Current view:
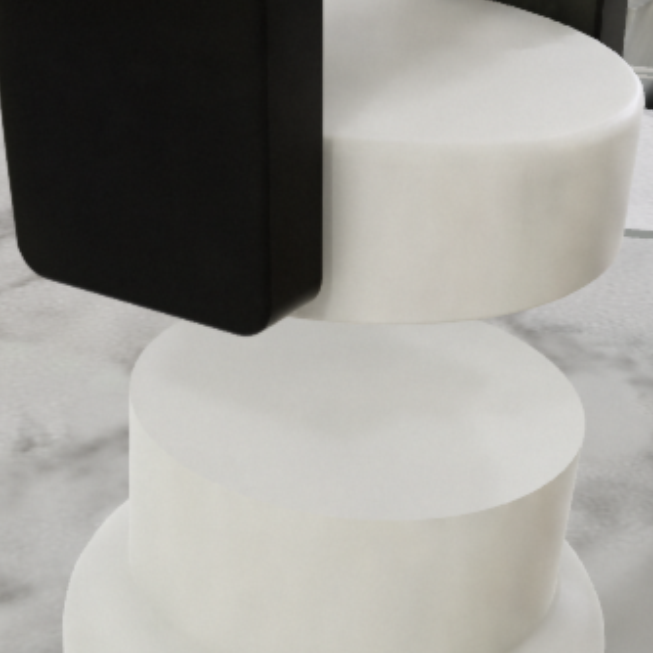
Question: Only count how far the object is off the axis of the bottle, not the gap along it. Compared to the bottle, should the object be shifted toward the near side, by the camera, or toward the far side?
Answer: Toward the near side, 1.7 mm.
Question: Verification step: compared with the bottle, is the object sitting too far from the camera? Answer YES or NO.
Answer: YES
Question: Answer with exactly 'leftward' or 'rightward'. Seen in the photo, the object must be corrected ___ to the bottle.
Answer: rightward
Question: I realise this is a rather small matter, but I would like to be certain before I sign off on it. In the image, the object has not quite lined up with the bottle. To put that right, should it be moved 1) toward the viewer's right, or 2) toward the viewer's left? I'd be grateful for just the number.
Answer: 1
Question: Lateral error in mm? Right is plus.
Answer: -2.8 mm
